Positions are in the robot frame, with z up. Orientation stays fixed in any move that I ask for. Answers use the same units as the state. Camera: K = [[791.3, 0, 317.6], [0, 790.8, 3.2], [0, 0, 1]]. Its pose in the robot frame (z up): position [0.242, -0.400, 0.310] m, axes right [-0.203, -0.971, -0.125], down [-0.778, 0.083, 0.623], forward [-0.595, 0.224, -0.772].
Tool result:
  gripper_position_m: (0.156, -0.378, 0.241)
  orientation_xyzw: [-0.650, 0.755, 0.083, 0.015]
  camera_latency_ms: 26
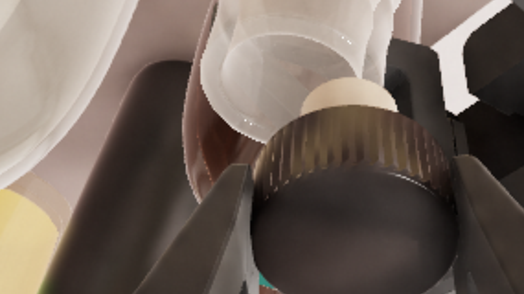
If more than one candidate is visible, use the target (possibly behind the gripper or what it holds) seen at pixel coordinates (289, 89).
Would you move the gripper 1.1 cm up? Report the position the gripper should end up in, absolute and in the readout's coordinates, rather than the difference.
(0.156, -0.378, 0.252)
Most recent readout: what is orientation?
[-0.650, 0.755, 0.083, 0.015]
